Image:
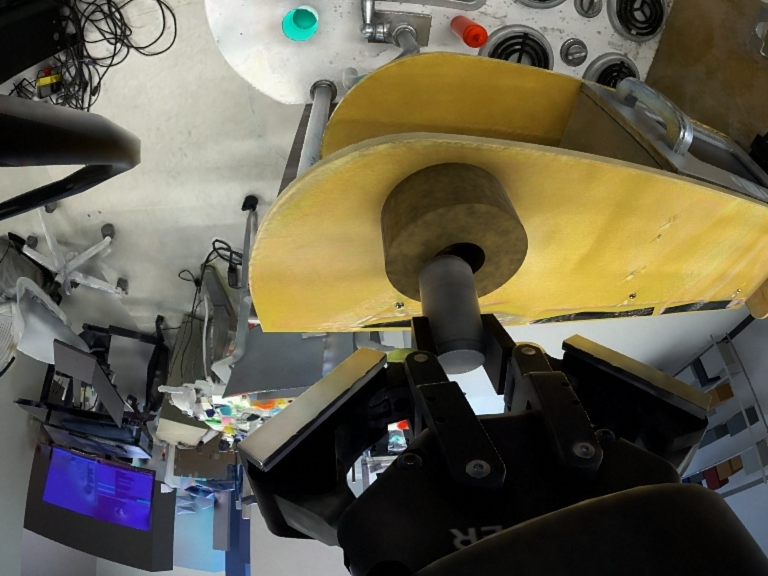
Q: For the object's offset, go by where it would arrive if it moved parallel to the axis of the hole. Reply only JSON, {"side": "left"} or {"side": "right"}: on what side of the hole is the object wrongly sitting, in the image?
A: {"side": "left"}
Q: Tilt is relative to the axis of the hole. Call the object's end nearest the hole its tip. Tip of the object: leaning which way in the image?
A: Right
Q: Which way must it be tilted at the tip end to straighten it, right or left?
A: left
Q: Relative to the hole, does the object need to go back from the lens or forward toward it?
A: Forward toward the lens, 1 mm.
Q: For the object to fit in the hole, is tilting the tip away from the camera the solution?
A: No
